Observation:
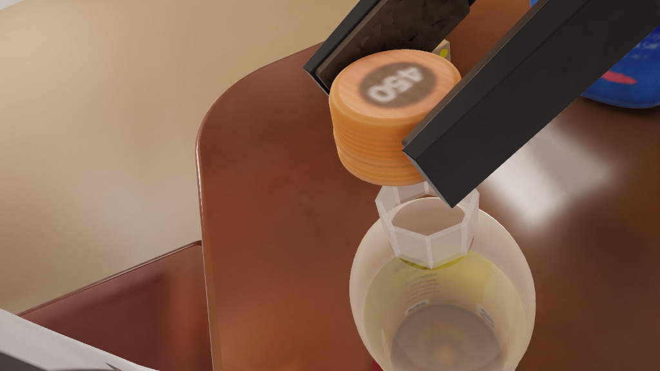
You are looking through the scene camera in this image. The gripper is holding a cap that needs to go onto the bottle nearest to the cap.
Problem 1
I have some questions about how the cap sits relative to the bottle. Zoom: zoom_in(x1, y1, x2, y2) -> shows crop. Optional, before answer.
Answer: zoom_in(260, 90, 490, 320)
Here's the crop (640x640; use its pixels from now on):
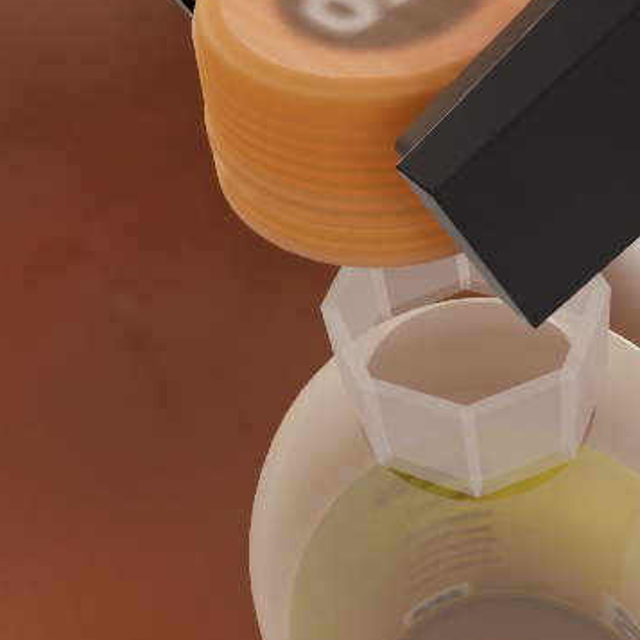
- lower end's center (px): (382, 144)
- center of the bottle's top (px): (460, 297)
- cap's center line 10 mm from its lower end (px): (377, 61)
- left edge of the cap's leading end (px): (216, 162)
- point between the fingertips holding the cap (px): (326, 116)
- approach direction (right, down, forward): [0.25, 0.61, 0.75]
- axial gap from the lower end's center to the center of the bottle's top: 10.4 mm
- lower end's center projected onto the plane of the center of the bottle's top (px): (395, 214)
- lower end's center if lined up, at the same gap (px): (451, 227)
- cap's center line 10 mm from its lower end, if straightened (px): (368, 65)
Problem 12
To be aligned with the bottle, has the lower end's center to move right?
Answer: yes
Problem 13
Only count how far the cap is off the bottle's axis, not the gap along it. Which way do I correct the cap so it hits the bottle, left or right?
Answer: right
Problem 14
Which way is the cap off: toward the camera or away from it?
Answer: Away from the camera, 11.4 mm.
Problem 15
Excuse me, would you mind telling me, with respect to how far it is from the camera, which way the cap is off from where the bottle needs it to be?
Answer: Too far from the camera
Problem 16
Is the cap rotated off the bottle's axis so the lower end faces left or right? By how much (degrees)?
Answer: left, 5°
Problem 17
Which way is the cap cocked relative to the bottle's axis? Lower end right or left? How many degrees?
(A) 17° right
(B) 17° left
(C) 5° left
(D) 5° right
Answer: C
